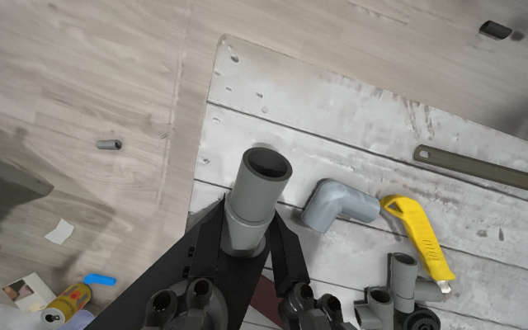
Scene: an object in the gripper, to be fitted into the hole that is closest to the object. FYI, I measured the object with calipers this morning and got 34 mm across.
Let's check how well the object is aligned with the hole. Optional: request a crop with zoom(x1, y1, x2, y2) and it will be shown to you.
zoom(150, 140, 340, 330)
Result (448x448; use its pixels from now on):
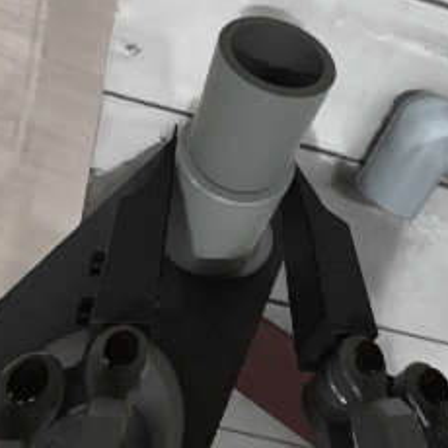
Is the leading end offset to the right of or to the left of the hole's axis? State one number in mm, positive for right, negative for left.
-3
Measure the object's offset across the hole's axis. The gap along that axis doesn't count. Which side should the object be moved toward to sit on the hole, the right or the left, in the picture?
right
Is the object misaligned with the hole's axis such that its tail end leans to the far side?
no
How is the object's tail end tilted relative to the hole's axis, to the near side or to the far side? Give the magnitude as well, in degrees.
12 degrees to the near side
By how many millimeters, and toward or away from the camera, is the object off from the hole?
6 mm toward the camera.
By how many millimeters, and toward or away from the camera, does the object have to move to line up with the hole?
6 mm away from the camera.
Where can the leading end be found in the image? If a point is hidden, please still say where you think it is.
x=208, y=224
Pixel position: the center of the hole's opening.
x=217, y=225
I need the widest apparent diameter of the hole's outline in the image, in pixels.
98
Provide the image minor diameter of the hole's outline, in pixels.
78
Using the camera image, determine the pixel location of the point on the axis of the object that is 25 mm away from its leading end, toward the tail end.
x=225, y=182
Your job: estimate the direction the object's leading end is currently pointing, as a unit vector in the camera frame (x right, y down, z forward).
[-0.30, 0.74, 0.60]
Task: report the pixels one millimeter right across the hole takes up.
2.8
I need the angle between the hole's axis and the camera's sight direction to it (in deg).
43
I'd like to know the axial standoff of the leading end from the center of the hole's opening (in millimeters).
5
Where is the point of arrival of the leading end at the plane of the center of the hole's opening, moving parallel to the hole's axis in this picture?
x=204, y=234
